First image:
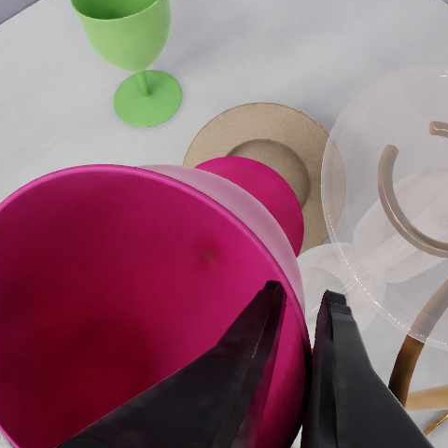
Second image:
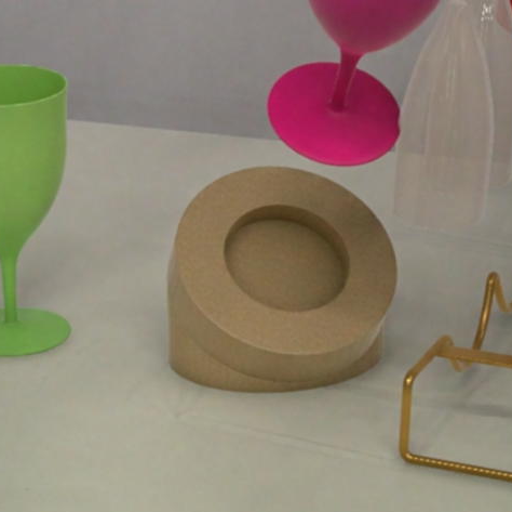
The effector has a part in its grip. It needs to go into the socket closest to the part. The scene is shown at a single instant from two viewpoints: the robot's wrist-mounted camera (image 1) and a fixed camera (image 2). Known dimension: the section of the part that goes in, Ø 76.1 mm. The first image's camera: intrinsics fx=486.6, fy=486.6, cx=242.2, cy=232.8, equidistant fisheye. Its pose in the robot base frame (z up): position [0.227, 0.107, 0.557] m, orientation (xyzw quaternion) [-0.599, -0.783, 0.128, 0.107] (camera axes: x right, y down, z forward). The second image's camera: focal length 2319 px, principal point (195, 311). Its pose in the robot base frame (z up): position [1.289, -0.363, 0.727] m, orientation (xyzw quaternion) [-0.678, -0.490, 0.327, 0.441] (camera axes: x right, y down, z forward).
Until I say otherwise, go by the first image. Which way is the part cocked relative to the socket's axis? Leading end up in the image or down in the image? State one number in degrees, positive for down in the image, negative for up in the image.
4

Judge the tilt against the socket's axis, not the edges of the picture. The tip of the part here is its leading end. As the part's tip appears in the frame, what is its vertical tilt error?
Tip tilted down
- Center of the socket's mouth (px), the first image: (262, 186)
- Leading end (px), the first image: (232, 228)
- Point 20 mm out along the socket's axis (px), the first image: (259, 190)
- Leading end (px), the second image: (334, 114)
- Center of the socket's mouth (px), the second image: (287, 257)
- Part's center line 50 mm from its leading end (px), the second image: (350, 53)
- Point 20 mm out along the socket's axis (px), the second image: (293, 238)
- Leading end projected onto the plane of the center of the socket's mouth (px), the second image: (283, 257)
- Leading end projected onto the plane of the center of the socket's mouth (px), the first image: (259, 185)
